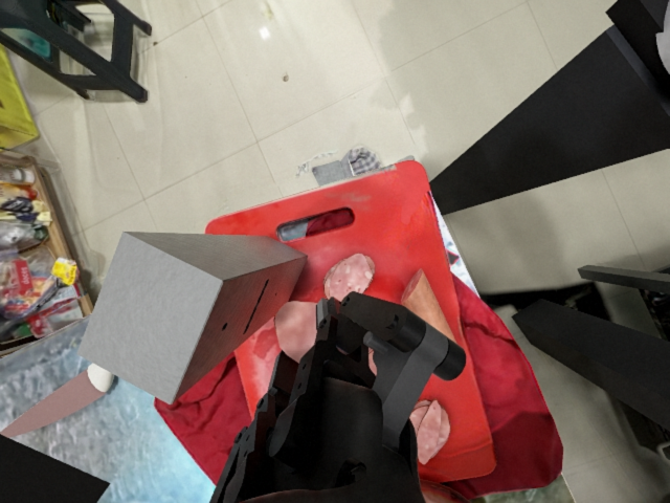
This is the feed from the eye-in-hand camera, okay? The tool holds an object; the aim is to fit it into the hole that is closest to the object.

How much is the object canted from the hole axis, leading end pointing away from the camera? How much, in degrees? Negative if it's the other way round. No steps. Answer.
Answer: 1

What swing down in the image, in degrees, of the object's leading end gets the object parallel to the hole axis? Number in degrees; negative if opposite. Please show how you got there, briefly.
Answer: Leading end at [278, 309]
20 mm back along its center line: [301, 326]
If it were straight, that would be at [304, 322]
The difference has a component of 5.3 px down in the image
At about 1.51 px/mm, that's 5.3 / 1.51 = 3.5 mm
Its rear end leans asin(3.5 / 20) = 10° that way, so its leading end points up in the image
Answer: 10

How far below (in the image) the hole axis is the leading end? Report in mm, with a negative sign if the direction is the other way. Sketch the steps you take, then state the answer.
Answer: Leading end at [278, 309], hole at [256, 306]
Gap along the axis ≈ 15.1 mm
Pushed straight in, it lands at [259, 300]
Its miss has a component of 7.6 px up in the image
Scale that way ≈ 1.49 px/mm
Offset = 7.6 / 1.49 = 5.1 mm
Answer: -5.1

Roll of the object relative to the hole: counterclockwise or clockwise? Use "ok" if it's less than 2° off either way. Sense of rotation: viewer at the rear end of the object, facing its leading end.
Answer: Clockwise

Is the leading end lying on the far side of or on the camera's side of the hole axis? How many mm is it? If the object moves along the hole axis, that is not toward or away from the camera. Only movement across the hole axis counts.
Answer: Hard to tell from this view: somewhere between 7.0 mm to the camera's side and 6.0 mm to the far side. I'd look again from closer, or from another side.

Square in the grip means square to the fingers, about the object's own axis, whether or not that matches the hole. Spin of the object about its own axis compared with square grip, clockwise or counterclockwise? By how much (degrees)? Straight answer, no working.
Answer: Clockwise, 18°

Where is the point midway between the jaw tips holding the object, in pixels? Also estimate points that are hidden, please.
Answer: [311, 338]

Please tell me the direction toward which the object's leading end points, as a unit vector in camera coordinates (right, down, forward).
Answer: [-0.82, -0.56, 0.15]

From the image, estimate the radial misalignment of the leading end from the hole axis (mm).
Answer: 5.1 mm
